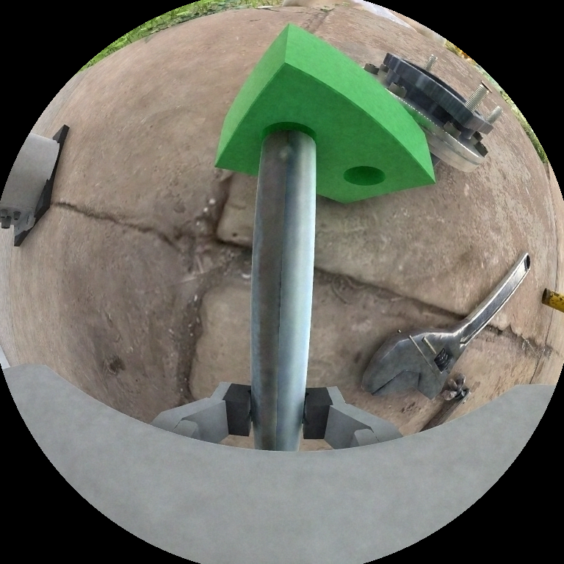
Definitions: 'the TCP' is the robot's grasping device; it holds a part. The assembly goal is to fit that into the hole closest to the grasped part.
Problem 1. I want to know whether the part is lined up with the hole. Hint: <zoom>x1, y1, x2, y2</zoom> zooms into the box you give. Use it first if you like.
<zoom>160, 110, 440, 390</zoom>
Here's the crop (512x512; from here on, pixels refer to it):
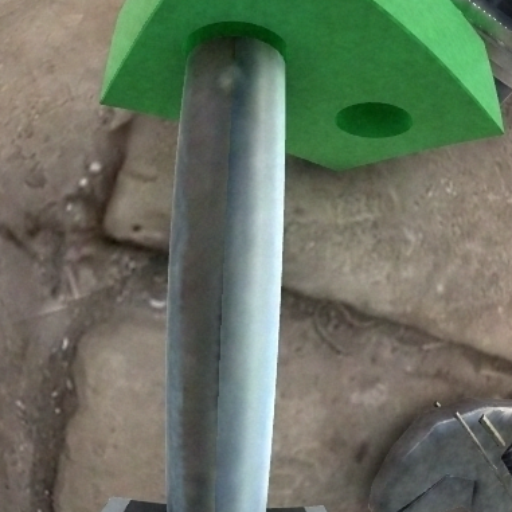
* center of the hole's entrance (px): (235, 54)
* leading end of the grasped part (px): (235, 63)
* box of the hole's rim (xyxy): [182, 21, 289, 81]
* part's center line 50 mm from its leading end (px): (227, 287)
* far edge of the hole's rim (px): (234, 81)
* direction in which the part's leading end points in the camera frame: [0.04, -1.00, -0.05]
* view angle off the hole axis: 53°
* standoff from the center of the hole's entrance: 0.7 mm
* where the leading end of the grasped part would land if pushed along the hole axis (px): (236, 61)
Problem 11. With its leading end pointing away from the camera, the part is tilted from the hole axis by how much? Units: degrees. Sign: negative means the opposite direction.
1
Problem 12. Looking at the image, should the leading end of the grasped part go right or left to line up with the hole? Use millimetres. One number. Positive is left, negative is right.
0.1
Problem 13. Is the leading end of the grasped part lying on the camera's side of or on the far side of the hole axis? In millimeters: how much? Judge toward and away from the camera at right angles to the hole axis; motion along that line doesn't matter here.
far side, 2.7 mm
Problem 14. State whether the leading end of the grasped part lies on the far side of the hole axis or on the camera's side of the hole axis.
far side
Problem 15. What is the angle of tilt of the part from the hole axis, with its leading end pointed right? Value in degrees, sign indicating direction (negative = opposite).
-1
